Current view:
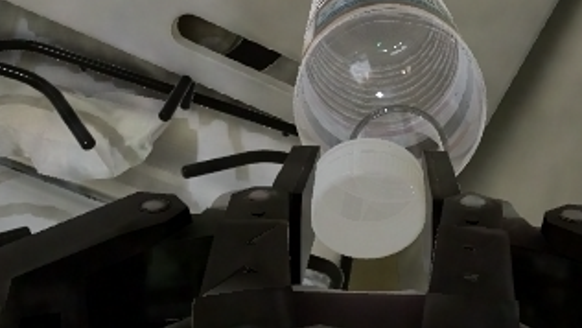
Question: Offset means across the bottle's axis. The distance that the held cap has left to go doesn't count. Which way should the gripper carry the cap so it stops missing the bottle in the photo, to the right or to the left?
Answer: It should carry it to the right.
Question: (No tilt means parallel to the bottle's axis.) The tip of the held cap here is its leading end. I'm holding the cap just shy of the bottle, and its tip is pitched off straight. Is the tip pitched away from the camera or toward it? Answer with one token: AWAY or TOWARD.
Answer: TOWARD
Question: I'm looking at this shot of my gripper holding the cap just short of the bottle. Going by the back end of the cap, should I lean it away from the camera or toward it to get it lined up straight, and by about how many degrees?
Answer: Toward the camera, 11°
